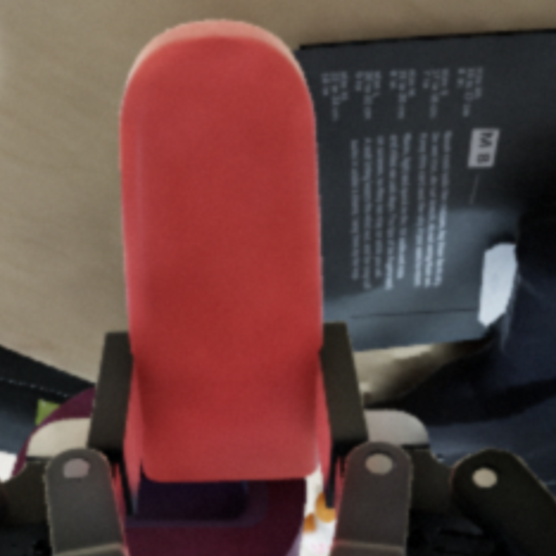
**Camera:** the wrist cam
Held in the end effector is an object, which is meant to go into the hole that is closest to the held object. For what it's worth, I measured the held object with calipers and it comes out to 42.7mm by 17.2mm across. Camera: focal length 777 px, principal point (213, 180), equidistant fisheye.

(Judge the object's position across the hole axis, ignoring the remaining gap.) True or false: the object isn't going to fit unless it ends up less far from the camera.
False
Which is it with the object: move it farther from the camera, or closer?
Move it farther from the camera, 1.8 mm.
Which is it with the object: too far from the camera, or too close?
Too close to the camera, 1.8 mm.
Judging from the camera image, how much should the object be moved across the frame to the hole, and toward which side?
19.6 mm toward the left
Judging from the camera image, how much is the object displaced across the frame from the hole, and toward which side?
19.6 mm toward the right
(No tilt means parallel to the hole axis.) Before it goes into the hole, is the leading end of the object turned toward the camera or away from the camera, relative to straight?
toward
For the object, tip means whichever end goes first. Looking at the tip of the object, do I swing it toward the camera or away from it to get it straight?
Away
